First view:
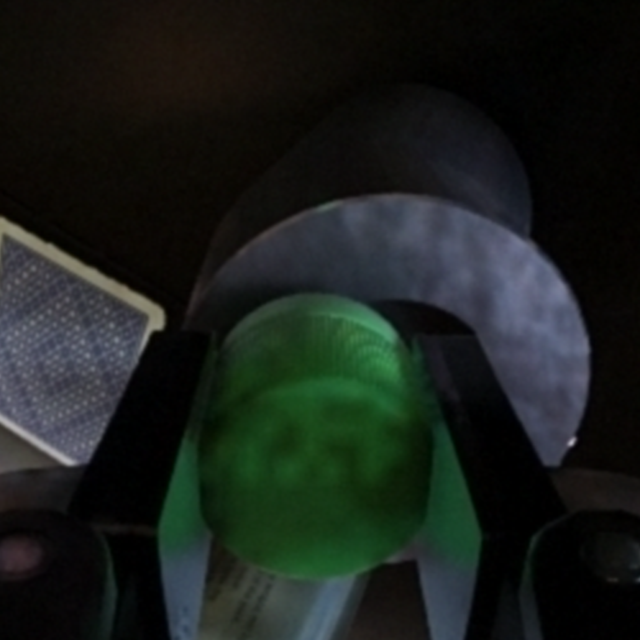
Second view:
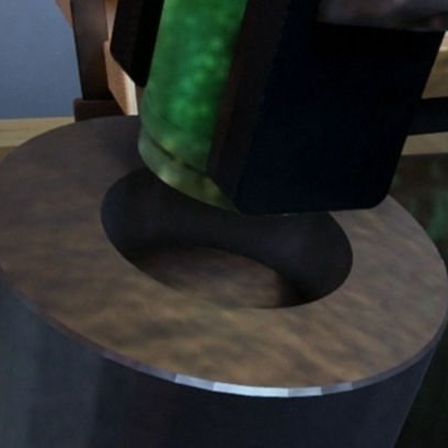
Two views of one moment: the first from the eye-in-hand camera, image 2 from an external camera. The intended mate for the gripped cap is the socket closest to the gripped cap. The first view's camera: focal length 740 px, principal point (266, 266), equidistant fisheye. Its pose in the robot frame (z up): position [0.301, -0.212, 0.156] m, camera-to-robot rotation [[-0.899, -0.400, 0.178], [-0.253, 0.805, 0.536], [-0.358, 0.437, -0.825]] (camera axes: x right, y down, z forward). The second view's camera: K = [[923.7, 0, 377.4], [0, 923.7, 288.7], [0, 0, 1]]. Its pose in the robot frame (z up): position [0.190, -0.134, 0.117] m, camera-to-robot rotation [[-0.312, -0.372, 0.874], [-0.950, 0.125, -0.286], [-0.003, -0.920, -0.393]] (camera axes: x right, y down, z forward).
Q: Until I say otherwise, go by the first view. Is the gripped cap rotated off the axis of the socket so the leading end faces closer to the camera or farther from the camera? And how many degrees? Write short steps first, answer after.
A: If it were straight, the gripped cap would be seen about 29° from end-on
It's seen about 28° from end-on
Its rear end leans 29 - 28 = 1° closer to the camera, so its leading end points farther from the camera
So: Farther, 1°
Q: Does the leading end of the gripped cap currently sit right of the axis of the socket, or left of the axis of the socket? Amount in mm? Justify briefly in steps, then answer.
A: Leading end at (313, 386), socket at (386, 407)
Gap along the axis ≈ 2.9 mm
Pushed straight in, it lands at (312, 375)
Its miss has a component of 68.7 px left
Scale that way ≈ 7.7 px/mm
Offset = 68.7 / 7.7 = 8.9 mm
So: Left, 8.9 mm
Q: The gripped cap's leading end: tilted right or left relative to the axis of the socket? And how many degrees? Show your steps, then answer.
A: Leading end at (313, 386)
20 mm back along its center line: (315, 477)
If it were straight, that would be at (317, 481)
The difference has a component of 1.2 px left
At about 9.91 px/mm, that's 1.2 / 9.91 = 0.1 mm
Its rear end leans asin(0.1 / 20) = 0° that way
So: 0°
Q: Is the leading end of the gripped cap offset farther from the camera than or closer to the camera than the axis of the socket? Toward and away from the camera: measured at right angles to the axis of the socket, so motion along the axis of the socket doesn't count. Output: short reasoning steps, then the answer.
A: The first view: leading end at (313, 386), socket at (386, 407)
The second view: leading end at (235, 164), socket at (231, 228)
Let g be the gap along the axis, d the offset away from the first view's camera, and s the offset to the right in the first view
s ≈ -8.9 mm
In the first view it looks -4.5 mm out along the axis: 0.52 g + 0.85 d + 0.07 s = -4.5
In the second view it looks 8.2 mm out along the axis: 0.85 g - 0.36 d - 0.39 s = 8.2
Solving: g = 2.9 mm, d = -6.3 mm
So: Closer
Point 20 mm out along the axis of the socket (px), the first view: (406, 500)
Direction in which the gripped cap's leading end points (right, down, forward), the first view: [0.04, -0.31, 0.95]
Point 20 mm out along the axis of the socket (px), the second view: (269, 79)
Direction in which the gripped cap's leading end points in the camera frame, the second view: [-0.31, 0.80, 0.52]
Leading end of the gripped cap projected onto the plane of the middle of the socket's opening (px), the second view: (230, 183)
